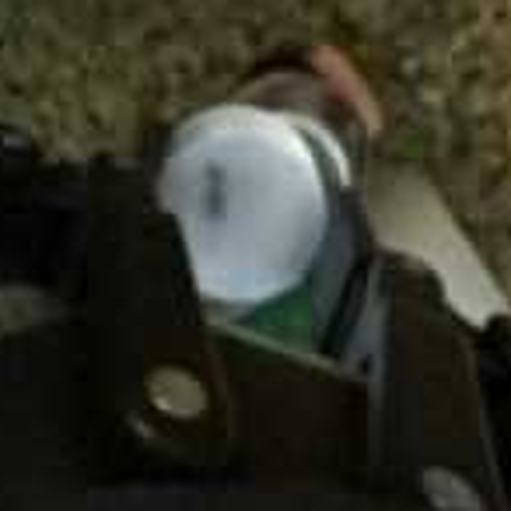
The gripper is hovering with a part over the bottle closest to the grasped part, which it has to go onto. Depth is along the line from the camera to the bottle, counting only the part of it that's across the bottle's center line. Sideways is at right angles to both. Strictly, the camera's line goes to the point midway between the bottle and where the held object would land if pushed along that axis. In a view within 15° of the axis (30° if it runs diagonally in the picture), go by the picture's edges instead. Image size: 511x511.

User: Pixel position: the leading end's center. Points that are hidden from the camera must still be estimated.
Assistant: (234, 186)
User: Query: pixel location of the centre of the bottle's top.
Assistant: (276, 192)
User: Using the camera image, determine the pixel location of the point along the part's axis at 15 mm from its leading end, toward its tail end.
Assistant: (236, 210)
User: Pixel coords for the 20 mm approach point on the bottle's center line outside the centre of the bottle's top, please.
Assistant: (264, 218)
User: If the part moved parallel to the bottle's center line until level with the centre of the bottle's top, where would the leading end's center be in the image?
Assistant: (241, 175)
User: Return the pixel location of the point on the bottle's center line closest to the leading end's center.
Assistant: (271, 204)
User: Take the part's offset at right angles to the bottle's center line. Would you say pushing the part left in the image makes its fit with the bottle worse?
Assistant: Yes
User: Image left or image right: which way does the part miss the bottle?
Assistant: Image left
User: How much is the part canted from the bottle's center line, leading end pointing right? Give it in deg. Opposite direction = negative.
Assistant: -13
